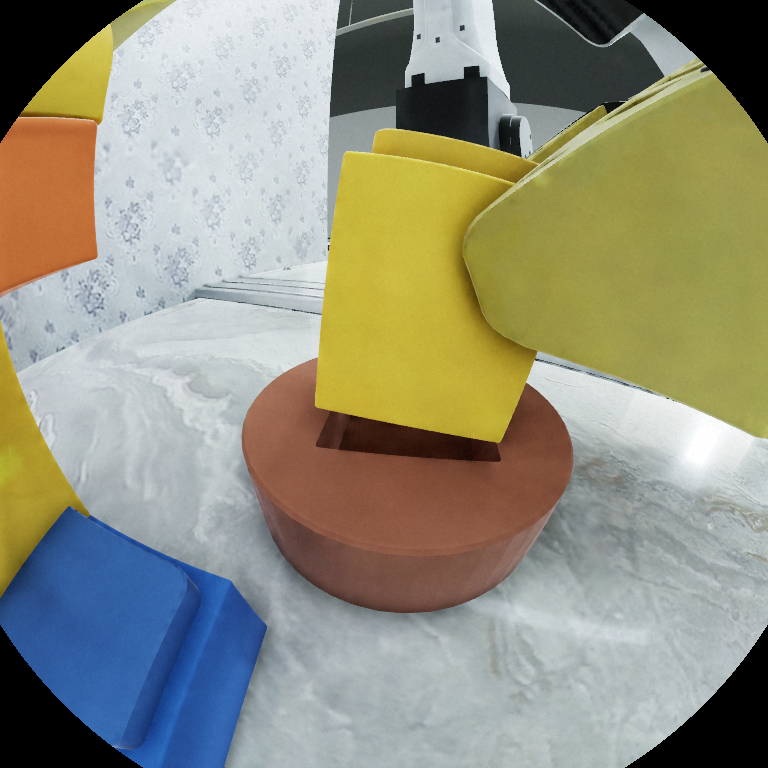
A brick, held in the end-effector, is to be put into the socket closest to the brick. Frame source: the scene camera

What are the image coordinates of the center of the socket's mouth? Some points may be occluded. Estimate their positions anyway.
(411, 405)
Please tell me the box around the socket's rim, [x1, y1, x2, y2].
[314, 367, 501, 462]
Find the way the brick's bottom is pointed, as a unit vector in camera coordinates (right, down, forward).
[-0.16, 0.86, 0.48]
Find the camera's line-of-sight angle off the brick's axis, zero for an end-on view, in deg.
63 degrees
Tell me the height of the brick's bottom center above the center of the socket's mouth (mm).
5.6 mm
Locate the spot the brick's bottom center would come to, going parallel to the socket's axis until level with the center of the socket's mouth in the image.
(410, 405)
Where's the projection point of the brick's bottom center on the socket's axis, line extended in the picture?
(413, 382)
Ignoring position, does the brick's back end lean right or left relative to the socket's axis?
right
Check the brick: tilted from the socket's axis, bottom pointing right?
no
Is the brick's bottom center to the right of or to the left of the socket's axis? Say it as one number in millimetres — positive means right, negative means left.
-0.2
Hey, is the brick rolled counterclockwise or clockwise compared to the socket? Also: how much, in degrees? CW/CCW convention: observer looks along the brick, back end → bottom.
0 degrees
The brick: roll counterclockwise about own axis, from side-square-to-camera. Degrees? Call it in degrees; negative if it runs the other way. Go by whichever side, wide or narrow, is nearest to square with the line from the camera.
4
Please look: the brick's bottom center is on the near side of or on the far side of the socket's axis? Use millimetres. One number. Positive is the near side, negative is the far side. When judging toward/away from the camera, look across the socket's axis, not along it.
-0.2
